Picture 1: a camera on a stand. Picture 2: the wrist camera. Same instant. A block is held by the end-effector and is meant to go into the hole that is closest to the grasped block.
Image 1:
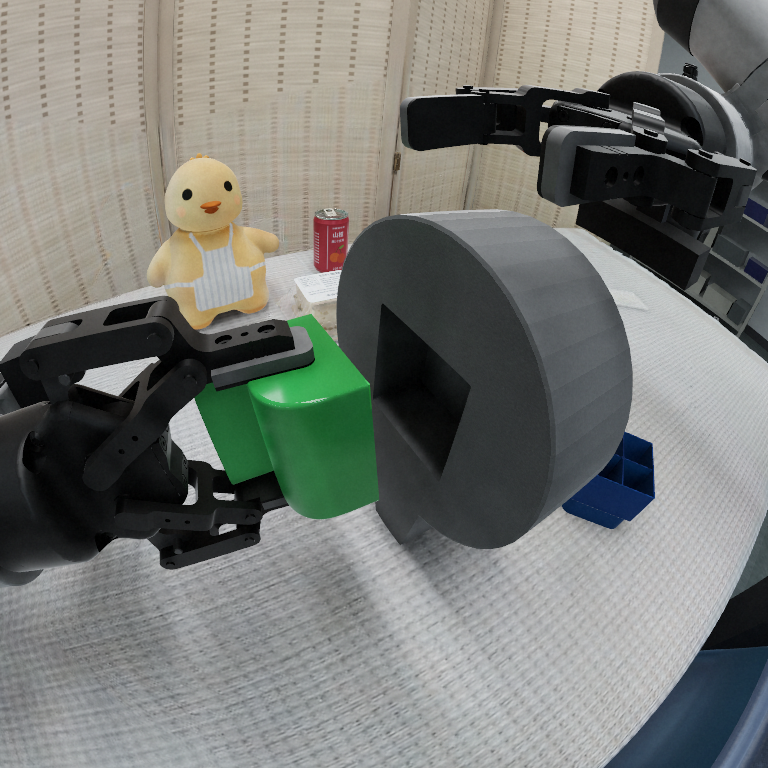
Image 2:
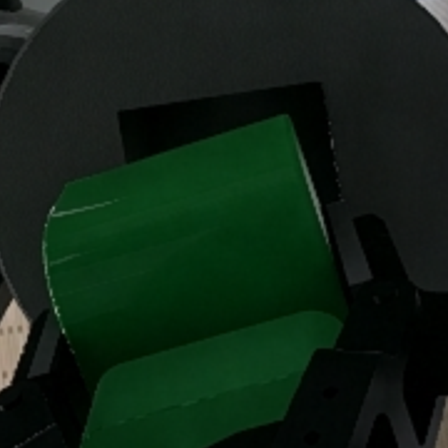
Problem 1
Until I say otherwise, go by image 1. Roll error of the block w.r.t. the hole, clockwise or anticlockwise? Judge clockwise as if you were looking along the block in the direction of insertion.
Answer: Anticlockwise
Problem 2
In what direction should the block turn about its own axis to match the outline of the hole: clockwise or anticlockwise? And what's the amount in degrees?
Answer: Clockwise, 9°
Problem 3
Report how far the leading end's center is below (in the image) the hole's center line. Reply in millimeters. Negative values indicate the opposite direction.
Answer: -6.1
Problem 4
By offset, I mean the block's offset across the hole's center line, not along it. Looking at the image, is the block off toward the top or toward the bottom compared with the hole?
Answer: It's off toward the top of the image.
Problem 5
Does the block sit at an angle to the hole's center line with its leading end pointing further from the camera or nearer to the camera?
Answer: Nearer
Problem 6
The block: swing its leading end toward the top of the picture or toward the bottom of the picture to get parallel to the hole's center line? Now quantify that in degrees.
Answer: Up, 1°
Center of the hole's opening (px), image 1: (411, 394)
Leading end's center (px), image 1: (343, 405)
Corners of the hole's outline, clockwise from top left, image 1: (381, 302), (471, 386), (439, 482), (372, 399)
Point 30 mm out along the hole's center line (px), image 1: (355, 415)
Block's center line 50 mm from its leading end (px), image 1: (232, 442)
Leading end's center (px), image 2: (212, 255)
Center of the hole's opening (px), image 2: (234, 196)
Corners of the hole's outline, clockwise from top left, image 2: (116, 110), (322, 80), (355, 284), (152, 306)
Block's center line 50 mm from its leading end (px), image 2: (204, 367)
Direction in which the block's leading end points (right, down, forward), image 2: [0.05, -0.17, 0.98]
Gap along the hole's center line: 33.7 mm
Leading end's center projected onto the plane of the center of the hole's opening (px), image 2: (224, 212)
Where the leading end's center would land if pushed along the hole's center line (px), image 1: (407, 382)
